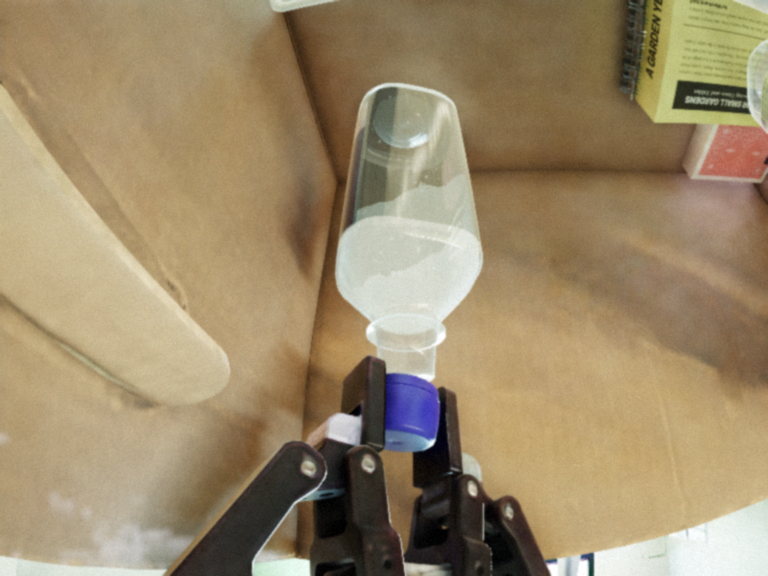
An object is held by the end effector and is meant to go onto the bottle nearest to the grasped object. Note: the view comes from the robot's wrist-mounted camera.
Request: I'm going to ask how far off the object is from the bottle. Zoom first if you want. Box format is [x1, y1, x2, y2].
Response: [330, 340, 470, 480]
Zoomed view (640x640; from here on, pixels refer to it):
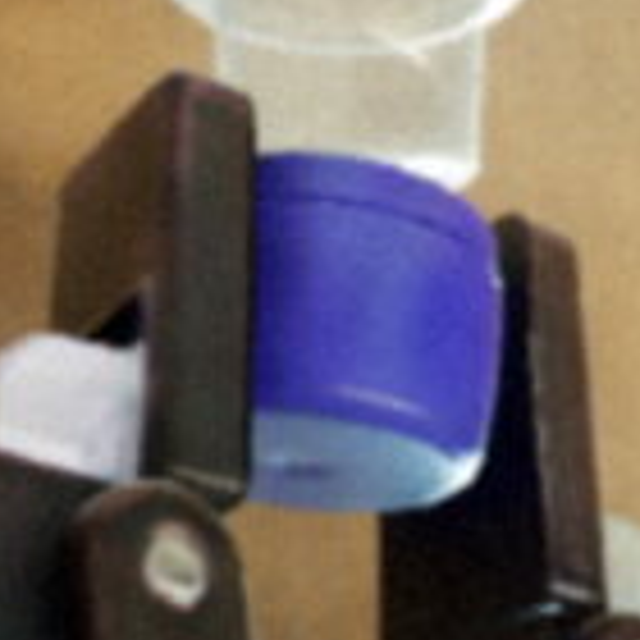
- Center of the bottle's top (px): (347, 166)
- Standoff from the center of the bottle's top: 5.2 mm
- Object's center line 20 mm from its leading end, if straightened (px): (326, 454)
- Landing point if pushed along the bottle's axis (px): (331, 170)
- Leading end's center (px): (331, 227)

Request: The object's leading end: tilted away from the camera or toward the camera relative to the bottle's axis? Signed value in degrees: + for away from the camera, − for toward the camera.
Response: 8
